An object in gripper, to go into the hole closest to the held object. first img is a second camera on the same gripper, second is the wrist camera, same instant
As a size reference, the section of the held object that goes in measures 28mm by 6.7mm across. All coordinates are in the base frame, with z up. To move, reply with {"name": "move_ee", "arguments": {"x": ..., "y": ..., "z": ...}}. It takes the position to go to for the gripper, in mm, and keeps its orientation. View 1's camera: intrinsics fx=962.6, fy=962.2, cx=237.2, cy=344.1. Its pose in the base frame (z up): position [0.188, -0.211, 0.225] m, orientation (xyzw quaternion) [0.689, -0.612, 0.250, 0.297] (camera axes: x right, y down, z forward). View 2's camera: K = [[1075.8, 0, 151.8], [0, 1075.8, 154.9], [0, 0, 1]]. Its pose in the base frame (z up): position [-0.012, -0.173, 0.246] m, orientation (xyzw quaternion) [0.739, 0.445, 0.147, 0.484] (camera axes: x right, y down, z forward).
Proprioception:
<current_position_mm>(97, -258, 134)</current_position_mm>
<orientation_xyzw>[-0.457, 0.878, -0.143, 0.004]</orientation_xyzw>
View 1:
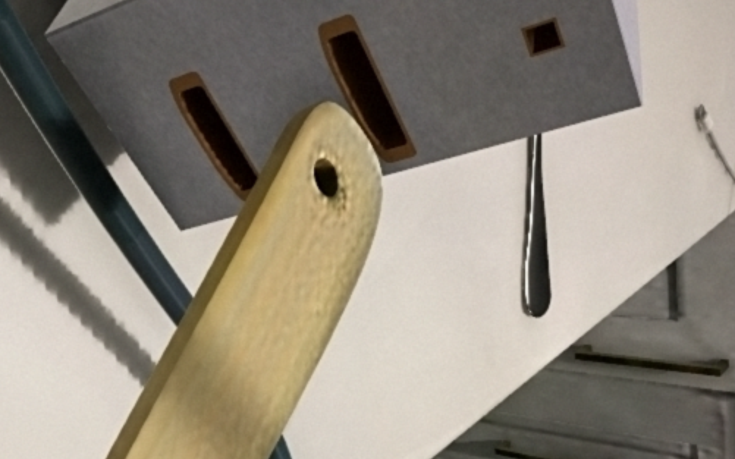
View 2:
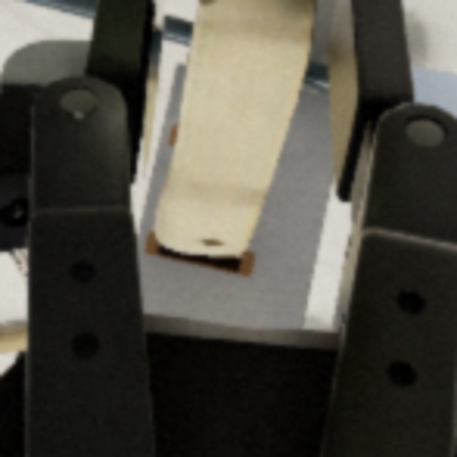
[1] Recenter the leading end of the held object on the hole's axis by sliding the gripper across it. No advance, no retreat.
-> {"name": "move_ee", "arguments": {"x": 97, "y": -258, "z": 135}}
